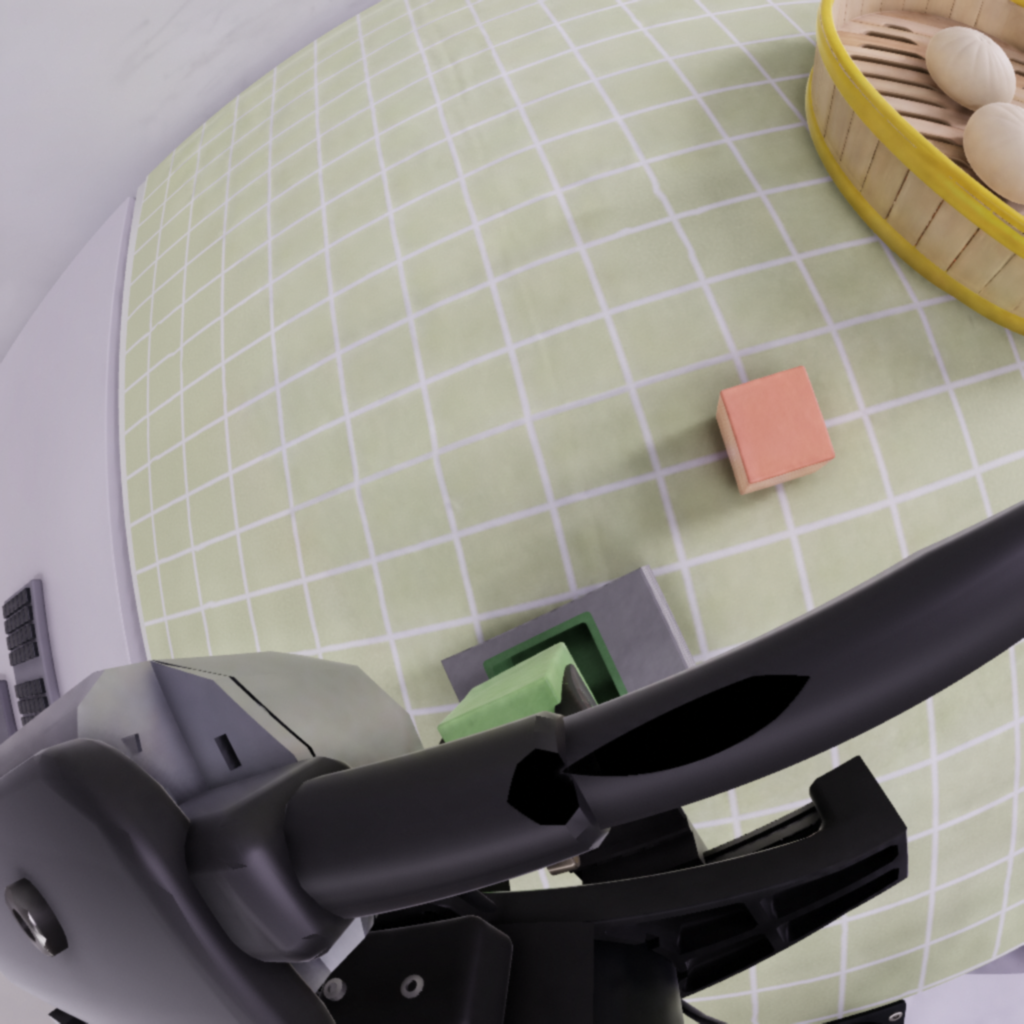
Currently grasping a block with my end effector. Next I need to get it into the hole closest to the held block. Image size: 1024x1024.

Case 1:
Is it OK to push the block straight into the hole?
No. Tilt the block's back end 6.0° left and 3.3° up in the image, pivoting on its leading end. Twist it 2.4° clockwise, as seen from its back end. Then push it straight in.
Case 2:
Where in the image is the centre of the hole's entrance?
(558,693)
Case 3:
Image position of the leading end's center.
(540,710)
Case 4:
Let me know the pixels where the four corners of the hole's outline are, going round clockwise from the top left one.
(488,664), (585,621), (631,721), (532,757)
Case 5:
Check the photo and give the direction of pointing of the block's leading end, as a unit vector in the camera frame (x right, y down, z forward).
[0.23, 0.02, 0.97]
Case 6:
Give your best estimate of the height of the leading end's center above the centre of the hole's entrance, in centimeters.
2.18
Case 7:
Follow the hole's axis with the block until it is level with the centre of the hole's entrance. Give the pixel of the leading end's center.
(557,693)
